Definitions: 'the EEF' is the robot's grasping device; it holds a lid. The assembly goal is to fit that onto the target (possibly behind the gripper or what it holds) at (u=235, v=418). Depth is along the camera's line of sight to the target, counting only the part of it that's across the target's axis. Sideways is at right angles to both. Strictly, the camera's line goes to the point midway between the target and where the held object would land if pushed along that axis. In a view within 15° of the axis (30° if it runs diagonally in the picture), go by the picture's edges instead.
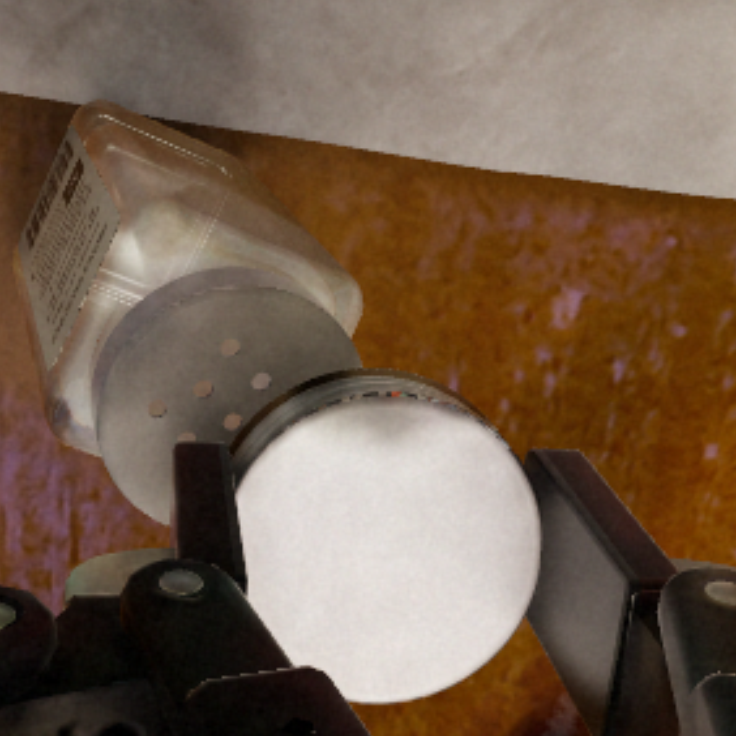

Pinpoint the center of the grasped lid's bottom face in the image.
(365, 524)
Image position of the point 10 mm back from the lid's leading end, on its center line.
(379, 546)
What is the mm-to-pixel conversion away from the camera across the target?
6.0
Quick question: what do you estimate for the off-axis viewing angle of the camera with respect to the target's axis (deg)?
29
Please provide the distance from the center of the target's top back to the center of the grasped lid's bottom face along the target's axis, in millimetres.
17.6
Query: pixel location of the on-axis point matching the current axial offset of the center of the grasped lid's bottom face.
(265, 474)
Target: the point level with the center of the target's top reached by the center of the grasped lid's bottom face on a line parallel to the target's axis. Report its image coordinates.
(327, 465)
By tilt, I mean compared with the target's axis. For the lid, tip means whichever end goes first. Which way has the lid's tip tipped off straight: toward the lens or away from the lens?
Away from the lens, by 17°.
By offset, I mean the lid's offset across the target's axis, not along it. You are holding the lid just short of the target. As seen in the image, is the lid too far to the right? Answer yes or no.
Yes
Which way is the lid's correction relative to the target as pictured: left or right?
Left
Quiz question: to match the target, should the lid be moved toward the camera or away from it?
Toward it
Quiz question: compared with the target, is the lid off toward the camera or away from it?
Away from it
